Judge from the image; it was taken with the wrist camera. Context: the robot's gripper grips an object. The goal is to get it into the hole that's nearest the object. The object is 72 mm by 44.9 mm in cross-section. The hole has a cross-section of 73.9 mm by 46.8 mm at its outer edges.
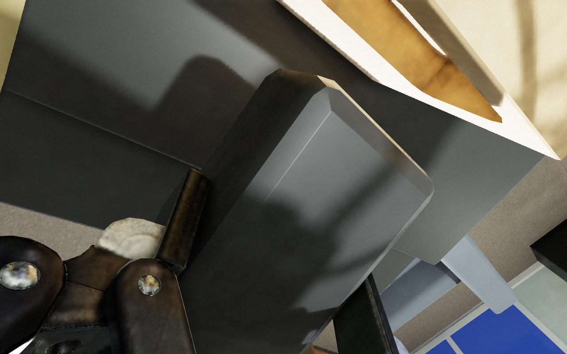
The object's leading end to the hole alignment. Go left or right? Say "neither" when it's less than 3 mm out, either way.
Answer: neither

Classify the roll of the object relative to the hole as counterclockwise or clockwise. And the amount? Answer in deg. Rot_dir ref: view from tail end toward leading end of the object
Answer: Clockwise, 0.1 deg

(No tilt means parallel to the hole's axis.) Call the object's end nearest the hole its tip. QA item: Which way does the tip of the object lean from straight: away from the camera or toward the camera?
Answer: The tip leans 11.0° away from the camera.

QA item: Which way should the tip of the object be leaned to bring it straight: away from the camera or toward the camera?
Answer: The tip should be leaned 11.0° toward the camera.
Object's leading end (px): (361, 123)
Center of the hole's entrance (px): (408, 57)
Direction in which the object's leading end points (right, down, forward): [0.59, -0.80, -0.12]
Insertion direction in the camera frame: [0.55, -0.78, -0.30]
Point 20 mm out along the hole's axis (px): (372, 106)
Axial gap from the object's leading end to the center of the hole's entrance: 27.2 mm
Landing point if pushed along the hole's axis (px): (409, 58)
